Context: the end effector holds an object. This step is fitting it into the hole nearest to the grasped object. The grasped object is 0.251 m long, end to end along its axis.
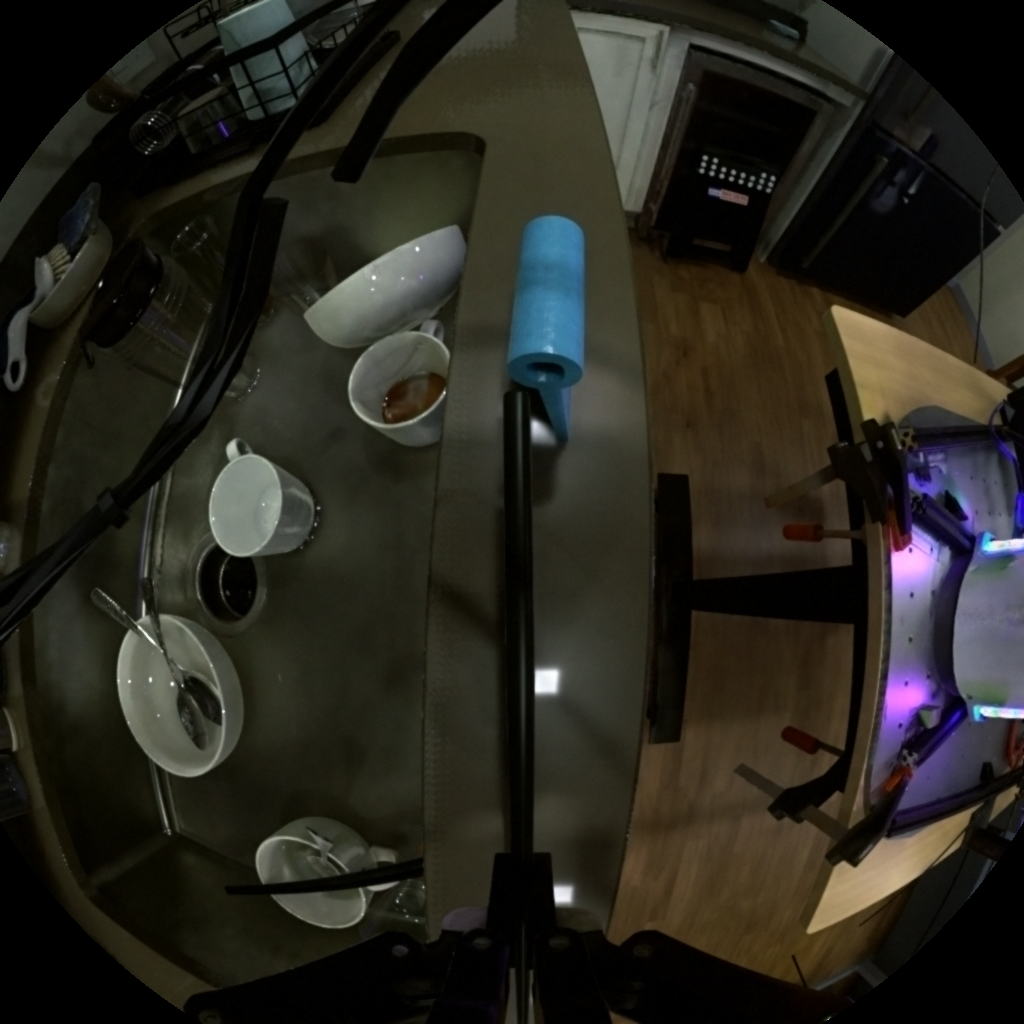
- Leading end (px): (516, 393)
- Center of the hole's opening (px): (544, 372)
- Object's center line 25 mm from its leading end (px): (517, 474)
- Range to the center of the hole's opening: 12.5 cm
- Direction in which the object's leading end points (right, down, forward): [-0.01, -0.98, 0.18]
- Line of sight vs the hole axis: 60°
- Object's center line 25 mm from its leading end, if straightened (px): (508, 474)
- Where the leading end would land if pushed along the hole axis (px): (518, 373)
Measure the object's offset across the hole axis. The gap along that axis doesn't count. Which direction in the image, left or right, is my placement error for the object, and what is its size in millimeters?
Left, 8 mm
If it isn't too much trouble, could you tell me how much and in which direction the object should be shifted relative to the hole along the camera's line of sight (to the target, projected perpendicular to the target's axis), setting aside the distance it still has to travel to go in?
2 mm toward the camera
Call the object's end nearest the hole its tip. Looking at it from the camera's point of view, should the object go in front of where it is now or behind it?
front
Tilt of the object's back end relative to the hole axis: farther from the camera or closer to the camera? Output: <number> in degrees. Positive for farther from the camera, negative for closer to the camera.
0
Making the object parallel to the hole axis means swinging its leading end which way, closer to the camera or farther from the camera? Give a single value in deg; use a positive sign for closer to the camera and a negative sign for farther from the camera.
0
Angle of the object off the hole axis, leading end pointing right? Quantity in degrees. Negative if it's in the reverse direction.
-6
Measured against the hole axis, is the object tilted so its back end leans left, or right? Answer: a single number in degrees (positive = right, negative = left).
+6
